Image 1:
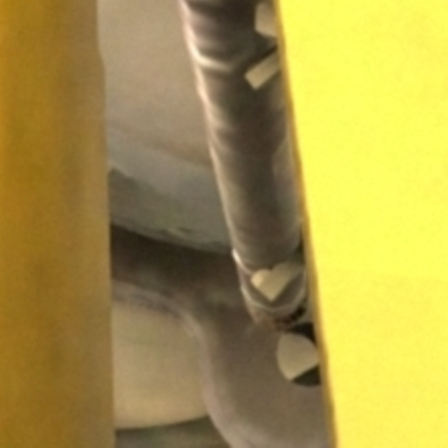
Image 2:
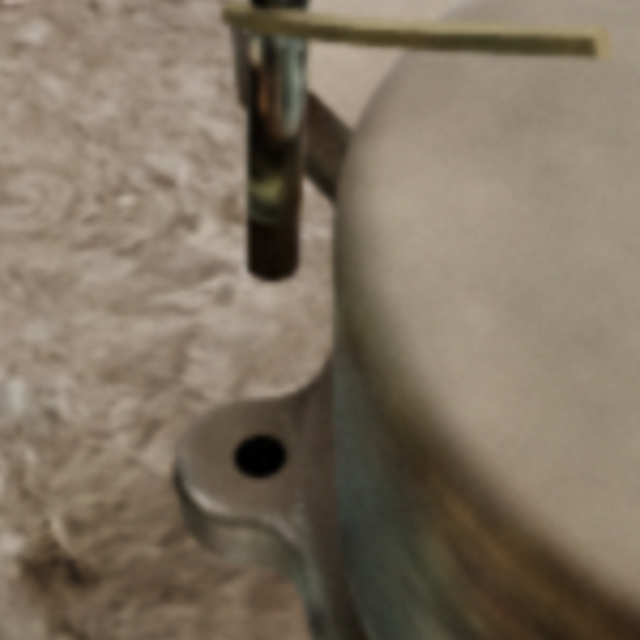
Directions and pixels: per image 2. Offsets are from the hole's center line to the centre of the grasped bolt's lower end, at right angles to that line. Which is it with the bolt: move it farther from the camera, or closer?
Move it closer to the camera, 6 mm.

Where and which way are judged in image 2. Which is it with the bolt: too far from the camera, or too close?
Too far from the camera, 6 mm.

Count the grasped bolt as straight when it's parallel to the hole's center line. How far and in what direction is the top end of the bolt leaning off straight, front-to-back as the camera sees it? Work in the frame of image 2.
10° away from the camera

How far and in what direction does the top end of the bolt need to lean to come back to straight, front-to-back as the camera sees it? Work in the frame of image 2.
10° toward the camera

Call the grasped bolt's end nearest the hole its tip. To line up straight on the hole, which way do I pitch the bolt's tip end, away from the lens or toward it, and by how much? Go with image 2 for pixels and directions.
Away from the lens, 10°

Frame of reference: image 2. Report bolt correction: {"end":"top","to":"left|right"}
{"end":"top","to":"left"}

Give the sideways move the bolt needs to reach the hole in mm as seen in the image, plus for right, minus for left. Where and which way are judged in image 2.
-3 mm

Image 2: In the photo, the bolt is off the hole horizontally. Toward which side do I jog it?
The left side
